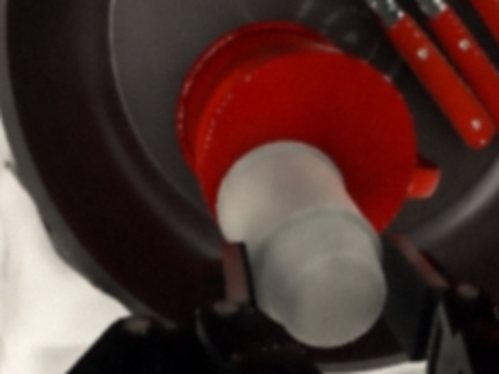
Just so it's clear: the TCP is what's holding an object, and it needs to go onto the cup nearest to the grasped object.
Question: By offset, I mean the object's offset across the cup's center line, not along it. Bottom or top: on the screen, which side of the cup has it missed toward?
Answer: bottom
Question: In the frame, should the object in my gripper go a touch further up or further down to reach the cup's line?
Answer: up
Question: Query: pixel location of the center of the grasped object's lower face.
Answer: (281, 203)
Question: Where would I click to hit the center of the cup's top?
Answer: (314, 164)
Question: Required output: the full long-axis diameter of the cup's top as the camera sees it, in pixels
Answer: 225
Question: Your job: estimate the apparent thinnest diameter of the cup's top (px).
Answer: 207
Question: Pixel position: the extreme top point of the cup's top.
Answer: (319, 49)
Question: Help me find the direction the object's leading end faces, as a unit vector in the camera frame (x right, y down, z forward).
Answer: [-0.06, -0.26, 0.96]
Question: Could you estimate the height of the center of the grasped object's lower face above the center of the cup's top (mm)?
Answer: 0.4
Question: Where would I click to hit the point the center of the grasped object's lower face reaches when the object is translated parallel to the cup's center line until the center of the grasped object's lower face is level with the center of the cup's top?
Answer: (281, 203)
